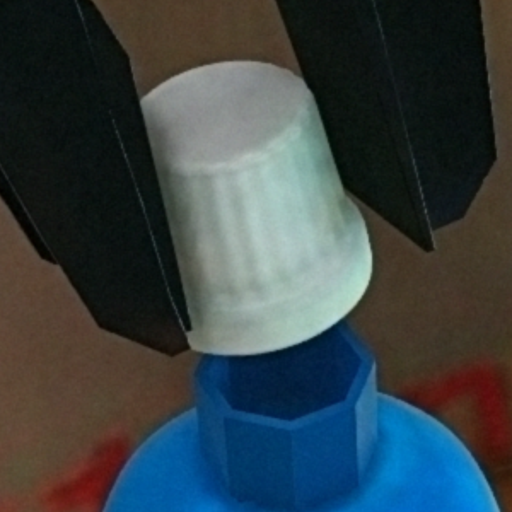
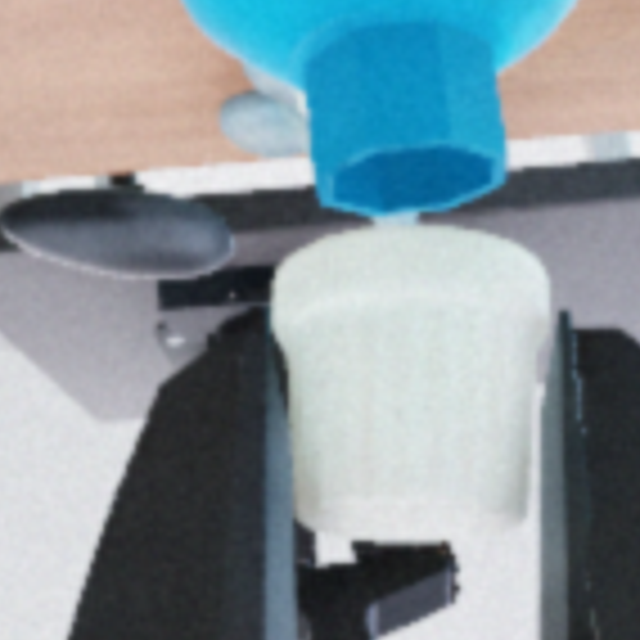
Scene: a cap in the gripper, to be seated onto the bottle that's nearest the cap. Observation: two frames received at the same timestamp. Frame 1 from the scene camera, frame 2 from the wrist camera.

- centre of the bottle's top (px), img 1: (284, 367)
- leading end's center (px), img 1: (258, 284)
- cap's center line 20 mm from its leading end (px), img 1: (223, 139)
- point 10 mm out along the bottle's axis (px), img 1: (280, 300)
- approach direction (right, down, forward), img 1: [0.07, 0.80, 0.60]
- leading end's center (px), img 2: (410, 278)
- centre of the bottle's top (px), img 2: (411, 180)
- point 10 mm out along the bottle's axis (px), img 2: (423, 275)
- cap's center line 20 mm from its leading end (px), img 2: (411, 485)
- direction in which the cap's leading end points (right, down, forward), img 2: [0.01, -0.89, 0.46]
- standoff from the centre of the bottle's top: 10.9 mm
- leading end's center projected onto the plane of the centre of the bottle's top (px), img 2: (398, 172)
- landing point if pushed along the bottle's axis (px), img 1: (263, 356)

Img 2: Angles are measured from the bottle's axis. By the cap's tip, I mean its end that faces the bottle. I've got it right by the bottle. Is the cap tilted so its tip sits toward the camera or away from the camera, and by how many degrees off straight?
Tip away from the camera, 6°

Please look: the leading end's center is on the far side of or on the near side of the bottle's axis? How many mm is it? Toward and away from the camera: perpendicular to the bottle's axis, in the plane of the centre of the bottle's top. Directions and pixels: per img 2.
near side, 2.8 mm

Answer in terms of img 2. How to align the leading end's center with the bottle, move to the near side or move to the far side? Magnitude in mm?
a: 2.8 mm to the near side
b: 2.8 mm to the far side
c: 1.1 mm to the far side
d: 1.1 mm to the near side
b

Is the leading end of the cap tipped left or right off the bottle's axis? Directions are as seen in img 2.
right

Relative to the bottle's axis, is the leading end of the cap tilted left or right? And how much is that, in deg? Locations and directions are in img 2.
right, 6°

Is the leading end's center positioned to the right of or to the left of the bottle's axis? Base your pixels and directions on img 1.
left

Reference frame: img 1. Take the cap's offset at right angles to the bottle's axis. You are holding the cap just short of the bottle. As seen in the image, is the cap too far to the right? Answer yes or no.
No
